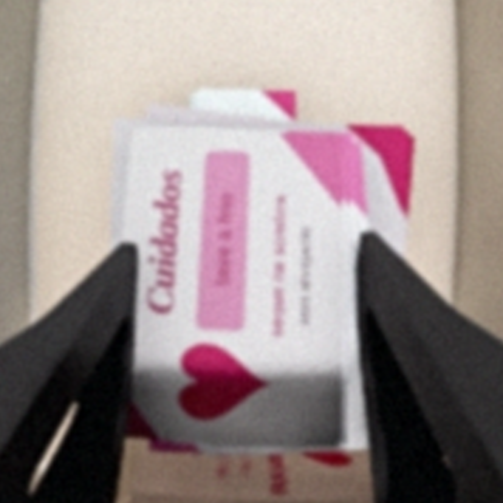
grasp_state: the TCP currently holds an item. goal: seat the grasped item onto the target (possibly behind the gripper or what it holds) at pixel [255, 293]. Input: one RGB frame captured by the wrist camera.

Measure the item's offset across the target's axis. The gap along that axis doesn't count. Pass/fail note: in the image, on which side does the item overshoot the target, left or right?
Right

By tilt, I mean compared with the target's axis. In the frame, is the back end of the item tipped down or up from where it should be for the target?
up

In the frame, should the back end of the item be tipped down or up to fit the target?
down

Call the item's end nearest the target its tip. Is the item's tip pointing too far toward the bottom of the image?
Yes

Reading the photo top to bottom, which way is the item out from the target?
Toward the top

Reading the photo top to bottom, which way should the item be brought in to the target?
Toward the bottom
